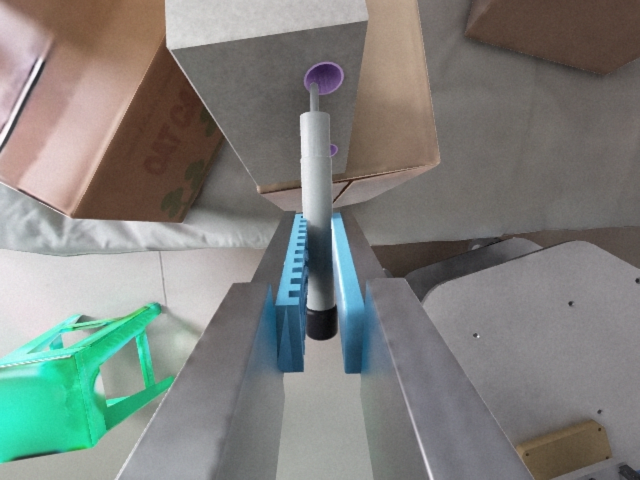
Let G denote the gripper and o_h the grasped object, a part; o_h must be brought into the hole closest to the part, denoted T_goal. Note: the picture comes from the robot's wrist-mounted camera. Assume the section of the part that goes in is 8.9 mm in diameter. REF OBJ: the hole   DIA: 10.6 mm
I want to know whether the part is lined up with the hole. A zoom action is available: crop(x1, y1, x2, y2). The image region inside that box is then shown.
crop(220, 40, 380, 200)
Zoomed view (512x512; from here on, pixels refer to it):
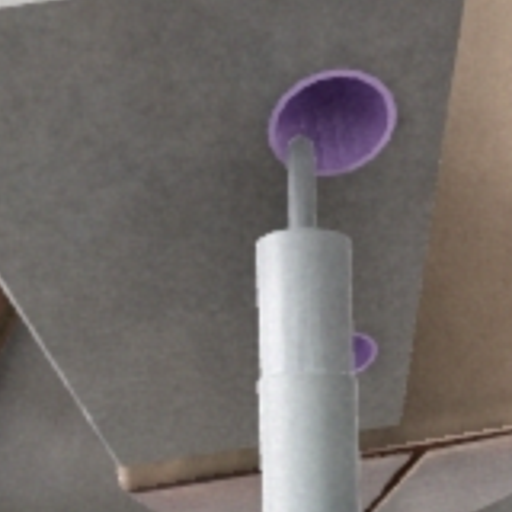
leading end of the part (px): [300, 136]
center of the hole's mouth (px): [332, 126]
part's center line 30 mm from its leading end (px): [310, 464]
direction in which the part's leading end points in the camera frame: [-0.03, -0.99, -0.15]

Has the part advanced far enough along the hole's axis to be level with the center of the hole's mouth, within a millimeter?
yes
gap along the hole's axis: 0.2 mm
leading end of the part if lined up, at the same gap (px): [332, 128]
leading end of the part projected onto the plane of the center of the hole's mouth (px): [300, 134]
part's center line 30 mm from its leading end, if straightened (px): [351, 431]

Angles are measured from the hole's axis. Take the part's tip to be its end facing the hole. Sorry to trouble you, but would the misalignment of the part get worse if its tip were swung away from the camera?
No

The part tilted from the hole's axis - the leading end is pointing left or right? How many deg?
right, 9°

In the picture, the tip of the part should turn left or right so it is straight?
left

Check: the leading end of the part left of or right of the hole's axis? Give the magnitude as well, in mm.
left, 3.0 mm
